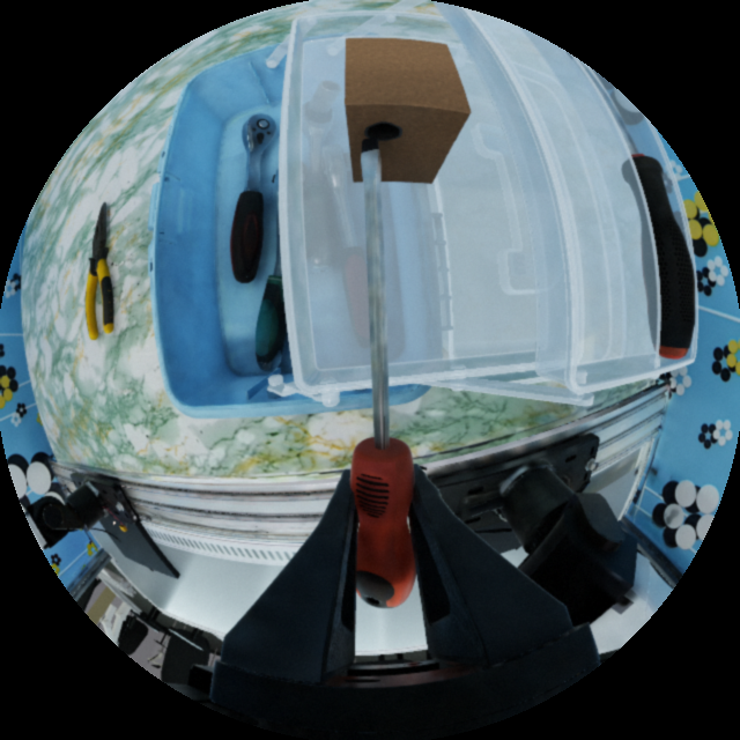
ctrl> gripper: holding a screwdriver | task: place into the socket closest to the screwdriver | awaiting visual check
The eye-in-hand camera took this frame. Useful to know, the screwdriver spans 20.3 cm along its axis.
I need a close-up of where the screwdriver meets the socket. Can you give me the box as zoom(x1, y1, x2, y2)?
zoom(300, 110, 420, 230)
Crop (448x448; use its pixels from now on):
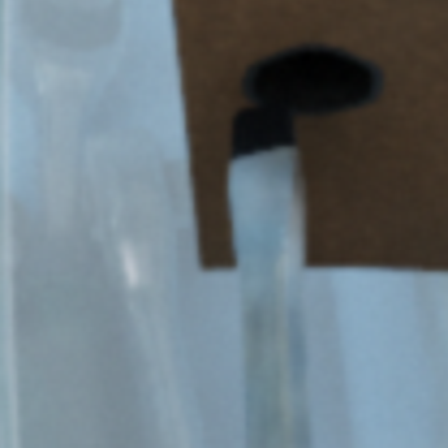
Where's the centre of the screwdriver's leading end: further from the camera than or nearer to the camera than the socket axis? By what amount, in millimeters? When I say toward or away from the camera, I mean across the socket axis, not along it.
0.0 mm
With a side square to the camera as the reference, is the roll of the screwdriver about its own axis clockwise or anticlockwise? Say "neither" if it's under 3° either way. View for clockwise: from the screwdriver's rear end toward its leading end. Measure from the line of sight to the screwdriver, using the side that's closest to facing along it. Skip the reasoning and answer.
Anticlockwise
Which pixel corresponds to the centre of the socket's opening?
(313, 83)
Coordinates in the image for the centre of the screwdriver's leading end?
(261, 107)
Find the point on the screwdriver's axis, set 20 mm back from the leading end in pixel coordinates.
(273, 291)
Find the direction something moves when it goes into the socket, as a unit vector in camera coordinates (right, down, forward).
[-0.04, -0.98, -0.22]
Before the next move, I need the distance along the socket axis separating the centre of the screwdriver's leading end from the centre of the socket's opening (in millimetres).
2.7
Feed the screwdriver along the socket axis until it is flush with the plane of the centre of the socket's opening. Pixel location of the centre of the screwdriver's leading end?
(260, 86)
